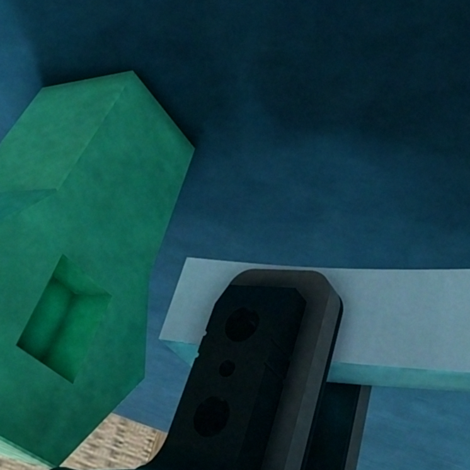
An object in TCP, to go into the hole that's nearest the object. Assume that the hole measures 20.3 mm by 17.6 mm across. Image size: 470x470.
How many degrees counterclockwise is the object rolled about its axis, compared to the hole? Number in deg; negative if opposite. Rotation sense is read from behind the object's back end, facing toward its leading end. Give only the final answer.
0

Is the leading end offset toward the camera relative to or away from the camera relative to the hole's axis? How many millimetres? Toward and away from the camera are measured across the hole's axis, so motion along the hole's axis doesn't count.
away, 20.5 mm

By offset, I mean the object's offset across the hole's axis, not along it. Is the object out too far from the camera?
Yes

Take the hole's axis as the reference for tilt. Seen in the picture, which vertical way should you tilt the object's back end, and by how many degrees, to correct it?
Down, 2°

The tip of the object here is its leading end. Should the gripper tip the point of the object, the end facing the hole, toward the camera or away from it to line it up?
Away from it

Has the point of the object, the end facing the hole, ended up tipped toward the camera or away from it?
Toward the camera

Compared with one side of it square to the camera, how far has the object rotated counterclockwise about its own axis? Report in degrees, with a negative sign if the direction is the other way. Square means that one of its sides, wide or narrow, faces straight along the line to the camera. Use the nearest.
-26
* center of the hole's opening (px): [67, 318]
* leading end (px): [192, 314]
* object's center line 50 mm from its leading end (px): [422, 322]
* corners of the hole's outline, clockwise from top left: [62, 253], [112, 296], [72, 383], [15, 345]
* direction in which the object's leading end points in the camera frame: [-0.85, 0.10, 0.52]
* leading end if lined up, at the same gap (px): [127, 323]
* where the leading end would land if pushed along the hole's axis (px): [135, 310]
